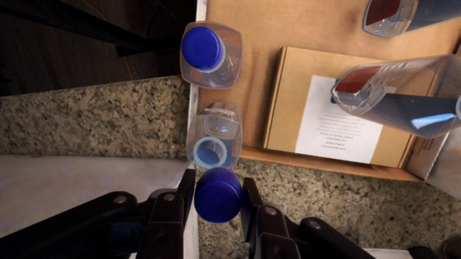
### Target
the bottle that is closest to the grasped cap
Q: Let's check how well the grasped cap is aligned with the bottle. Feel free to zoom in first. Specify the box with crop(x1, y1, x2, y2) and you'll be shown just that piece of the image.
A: crop(170, 140, 270, 240)
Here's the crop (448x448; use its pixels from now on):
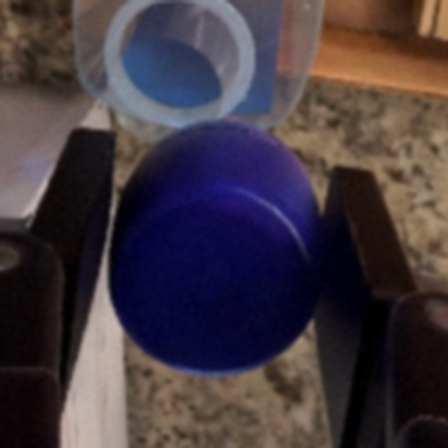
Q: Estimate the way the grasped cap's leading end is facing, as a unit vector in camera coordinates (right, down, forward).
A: [-0.03, -0.19, 0.98]
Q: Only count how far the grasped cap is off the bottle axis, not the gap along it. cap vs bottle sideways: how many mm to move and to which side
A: 15 mm, left
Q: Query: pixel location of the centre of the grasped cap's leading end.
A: (219, 206)
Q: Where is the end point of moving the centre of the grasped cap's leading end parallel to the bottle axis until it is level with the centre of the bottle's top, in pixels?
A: (237, 115)
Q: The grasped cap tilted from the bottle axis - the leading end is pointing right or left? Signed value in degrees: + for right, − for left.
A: -3
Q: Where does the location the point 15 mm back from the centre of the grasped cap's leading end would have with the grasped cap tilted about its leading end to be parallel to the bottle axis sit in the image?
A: (208, 265)
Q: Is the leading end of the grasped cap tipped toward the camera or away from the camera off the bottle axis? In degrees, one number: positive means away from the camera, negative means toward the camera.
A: 5
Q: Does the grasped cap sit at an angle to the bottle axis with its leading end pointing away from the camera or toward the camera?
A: Away
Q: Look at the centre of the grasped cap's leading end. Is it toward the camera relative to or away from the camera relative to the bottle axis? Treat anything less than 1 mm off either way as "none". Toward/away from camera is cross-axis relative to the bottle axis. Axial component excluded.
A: none
